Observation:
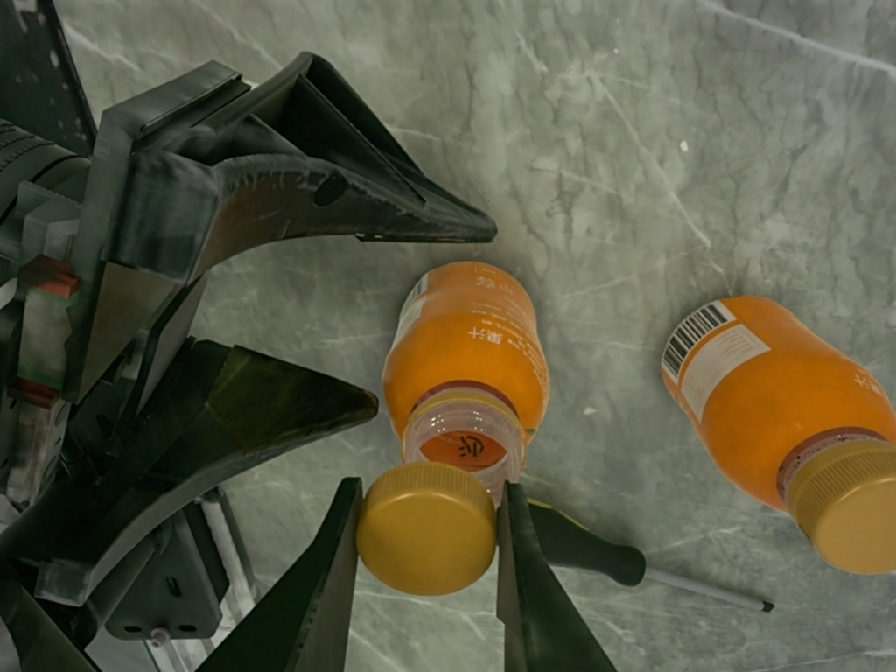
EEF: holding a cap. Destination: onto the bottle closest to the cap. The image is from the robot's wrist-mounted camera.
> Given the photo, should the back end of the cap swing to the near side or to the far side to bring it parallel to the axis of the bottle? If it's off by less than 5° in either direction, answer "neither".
neither
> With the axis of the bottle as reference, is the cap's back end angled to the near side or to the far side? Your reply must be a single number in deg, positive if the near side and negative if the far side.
1
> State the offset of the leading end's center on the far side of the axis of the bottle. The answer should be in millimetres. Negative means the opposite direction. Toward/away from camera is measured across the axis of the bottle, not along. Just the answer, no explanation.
11.7
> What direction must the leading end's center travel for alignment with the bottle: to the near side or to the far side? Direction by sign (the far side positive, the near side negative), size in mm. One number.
-11.7
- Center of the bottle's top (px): [462, 473]
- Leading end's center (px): [428, 515]
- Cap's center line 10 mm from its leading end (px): [426, 540]
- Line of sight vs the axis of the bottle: 39°
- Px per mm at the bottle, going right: 3.3
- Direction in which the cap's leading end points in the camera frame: [0.03, -0.41, 0.91]
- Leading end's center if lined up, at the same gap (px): [461, 487]
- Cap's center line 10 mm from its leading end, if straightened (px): [425, 541]
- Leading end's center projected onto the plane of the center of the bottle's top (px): [430, 501]
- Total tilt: 1°
